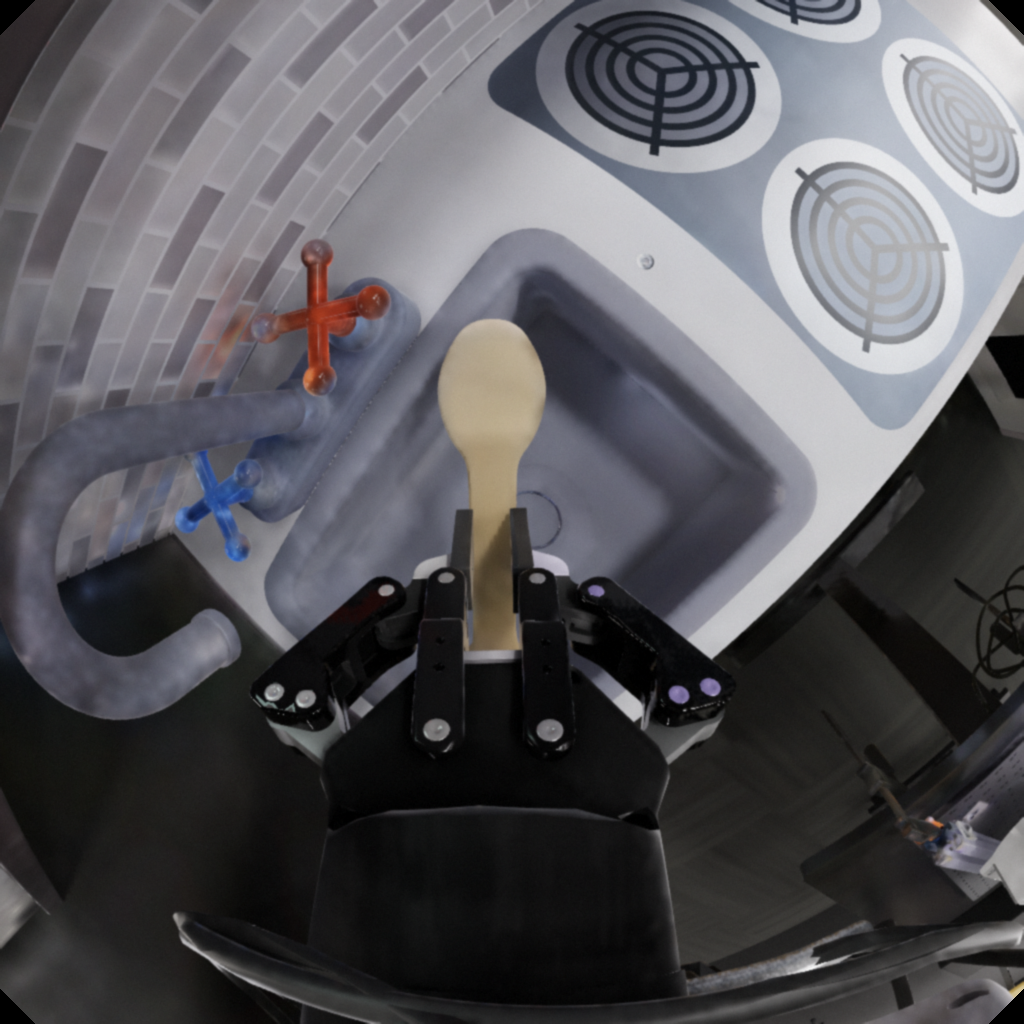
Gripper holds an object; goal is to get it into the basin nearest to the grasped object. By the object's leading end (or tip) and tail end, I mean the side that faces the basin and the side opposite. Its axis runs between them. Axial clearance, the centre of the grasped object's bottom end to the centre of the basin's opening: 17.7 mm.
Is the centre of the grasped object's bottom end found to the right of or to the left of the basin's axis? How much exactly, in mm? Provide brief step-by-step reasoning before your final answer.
Leading end at (499, 513), basin at (501, 556)
Gap along the axis ≈ 17.7 mm
Pushed straight in, it lands at (507, 503)
Its miss has a component of 6.2 px to the right
Scale that way ≈ 2.17 px/mm
Offset = 6.2 / 2.17 = 2.9 mm
Final answer: right, 2.9 mm
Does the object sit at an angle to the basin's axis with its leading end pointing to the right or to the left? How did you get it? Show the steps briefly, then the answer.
Leading end at (499, 513)
10 mm back along its center line: (498, 516)
If it were straight, that would be at (493, 520)
The difference has a component of 5.1 px to the right
At about 2.51 px/mm, that's 5.1 / 2.51 = 2.0 mm
Its tail end leans asin(2.0 / 10) = 12° that way, so its leading end points to the left
Final answer: left
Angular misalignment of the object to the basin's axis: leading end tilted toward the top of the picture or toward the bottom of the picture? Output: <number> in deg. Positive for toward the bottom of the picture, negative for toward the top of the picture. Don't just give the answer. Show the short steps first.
Leading end at (499, 513)
10 mm back along its center line: (498, 516)
If it were straight, that would be at (493, 520)
The difference has a component of 3.3 px toward the top of the picture
At about 2.47 px/mm, that's 3.3 / 2.47 = 1.3 mm
Its tail end leans asin(1.3 / 10) = 7° that way, so its leading end points toward the bottom of the picture
Final answer: 7
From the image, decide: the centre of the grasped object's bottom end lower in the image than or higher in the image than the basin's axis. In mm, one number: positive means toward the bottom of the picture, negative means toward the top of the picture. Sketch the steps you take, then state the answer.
Leading end at (499, 513), basin at (501, 556)
Gap along the axis ≈ 17.7 mm
Pushed straight in, it lands at (507, 503)
Its miss has a component of 53.2 px toward the top of the picture
Scale that way ≈ 2.12 px/mm
Offset = 53.2 / 2.12 = 25.1 mm
Final answer: -25.1
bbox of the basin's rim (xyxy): [276, 247, 797, 769]
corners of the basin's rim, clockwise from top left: (529, 247), (797, 495), (482, 769), (276, 595)
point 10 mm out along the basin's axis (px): (496, 564)
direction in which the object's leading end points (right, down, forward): [-0.02, -0.12, 0.99]
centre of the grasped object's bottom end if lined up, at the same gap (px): (492, 570)
